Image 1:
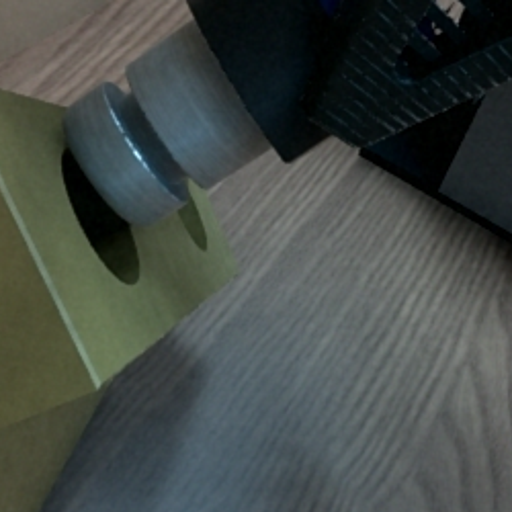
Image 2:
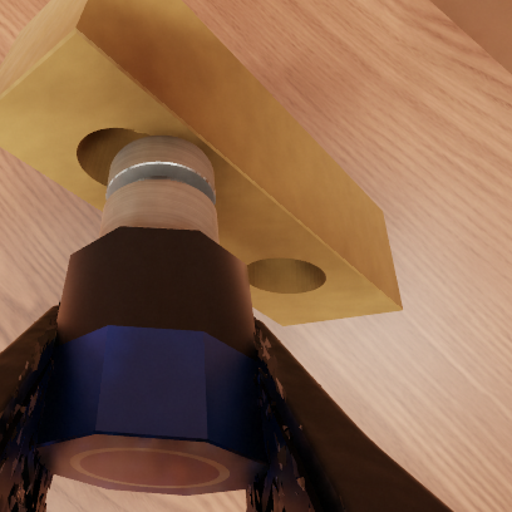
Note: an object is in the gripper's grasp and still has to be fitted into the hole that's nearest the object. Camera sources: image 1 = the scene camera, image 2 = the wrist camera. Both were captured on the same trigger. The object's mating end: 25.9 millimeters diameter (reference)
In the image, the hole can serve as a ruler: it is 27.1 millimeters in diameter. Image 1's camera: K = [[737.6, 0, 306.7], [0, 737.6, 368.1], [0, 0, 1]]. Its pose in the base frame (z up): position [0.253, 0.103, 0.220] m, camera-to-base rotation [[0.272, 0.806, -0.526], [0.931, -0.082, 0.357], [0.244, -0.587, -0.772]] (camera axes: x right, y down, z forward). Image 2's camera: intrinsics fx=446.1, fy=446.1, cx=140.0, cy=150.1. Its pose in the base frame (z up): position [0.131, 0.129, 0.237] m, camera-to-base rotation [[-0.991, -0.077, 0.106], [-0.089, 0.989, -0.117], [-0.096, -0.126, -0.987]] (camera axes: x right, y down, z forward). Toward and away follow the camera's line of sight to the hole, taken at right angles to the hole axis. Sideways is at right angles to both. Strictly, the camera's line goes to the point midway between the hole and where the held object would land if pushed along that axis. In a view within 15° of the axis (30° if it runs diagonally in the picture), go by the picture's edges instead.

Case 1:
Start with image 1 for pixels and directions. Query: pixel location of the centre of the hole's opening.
(103, 217)
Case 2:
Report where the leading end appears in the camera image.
(105, 172)
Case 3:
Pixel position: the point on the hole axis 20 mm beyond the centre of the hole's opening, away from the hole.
(200, 175)
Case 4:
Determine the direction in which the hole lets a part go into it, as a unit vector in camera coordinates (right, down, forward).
[-0.93, 0.35, 0.14]
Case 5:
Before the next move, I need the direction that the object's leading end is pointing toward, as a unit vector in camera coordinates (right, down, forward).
[-0.85, 0.49, 0.19]
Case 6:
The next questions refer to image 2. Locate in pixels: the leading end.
(161, 170)
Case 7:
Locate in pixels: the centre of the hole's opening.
(127, 163)
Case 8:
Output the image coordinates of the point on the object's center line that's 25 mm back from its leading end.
(158, 255)
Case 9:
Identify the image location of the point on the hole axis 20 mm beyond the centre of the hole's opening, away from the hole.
(111, 229)
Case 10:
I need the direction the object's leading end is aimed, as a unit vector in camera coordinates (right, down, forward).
[0.06, -0.68, 0.73]
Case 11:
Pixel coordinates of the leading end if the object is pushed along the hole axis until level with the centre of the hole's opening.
(162, 163)
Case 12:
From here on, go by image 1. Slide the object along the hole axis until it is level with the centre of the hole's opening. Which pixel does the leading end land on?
(94, 177)
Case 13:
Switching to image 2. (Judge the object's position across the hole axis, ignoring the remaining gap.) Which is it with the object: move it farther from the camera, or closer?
Move it farther from the camera, 3.0 mm.
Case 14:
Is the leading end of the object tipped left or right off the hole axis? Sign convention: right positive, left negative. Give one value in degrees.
-5
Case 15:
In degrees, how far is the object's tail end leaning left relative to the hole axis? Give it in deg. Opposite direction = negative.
-5
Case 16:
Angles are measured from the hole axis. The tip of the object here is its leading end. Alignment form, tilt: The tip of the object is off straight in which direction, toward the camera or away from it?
The tip is off straight by 8° away from the camera.
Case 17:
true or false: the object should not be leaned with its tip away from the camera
true
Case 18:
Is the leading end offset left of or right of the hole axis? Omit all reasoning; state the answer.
right
